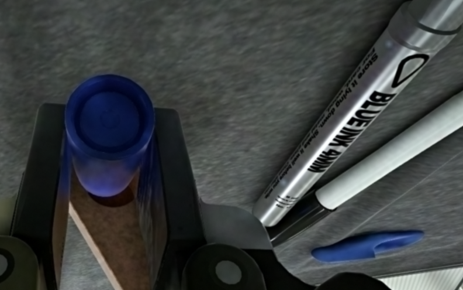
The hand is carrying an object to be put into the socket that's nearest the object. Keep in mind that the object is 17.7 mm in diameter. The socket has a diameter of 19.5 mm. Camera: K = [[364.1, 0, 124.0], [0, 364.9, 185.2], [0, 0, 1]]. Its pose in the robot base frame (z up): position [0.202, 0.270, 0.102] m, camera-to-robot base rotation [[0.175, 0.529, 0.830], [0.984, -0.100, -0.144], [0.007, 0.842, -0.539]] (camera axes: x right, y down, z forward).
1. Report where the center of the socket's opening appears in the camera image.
[113, 178]
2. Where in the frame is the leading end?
[104, 169]
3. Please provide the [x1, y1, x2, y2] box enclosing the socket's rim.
[83, 151, 142, 207]
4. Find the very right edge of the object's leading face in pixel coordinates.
[132, 171]
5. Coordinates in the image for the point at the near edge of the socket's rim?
[111, 207]
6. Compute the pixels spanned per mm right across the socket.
3.1
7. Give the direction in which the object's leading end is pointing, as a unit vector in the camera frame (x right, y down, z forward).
[-0.07, 0.16, 0.98]
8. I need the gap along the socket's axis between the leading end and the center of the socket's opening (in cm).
0.83
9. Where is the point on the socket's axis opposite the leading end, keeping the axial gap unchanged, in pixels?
[114, 169]
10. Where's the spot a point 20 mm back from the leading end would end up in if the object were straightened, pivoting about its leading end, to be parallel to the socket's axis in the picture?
[106, 141]
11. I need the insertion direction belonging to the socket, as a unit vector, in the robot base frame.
[0.94, -0.23, -0.25]
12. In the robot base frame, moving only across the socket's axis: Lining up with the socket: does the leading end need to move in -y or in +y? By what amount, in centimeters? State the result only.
0.28 cm +y
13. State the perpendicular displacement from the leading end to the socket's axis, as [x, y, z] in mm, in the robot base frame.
[0.7, 2.8, 0.0]
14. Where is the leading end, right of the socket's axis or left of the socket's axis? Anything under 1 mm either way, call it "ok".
left
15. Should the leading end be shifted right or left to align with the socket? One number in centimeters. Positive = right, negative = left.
+0.29
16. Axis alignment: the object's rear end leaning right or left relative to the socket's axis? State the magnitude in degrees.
1 degree right
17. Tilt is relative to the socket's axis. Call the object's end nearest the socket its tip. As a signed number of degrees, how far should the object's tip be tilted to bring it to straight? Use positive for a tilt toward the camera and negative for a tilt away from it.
+8°
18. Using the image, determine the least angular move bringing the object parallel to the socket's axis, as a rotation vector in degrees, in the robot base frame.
[-2, -8, 0]
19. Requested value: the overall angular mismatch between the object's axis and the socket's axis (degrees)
8
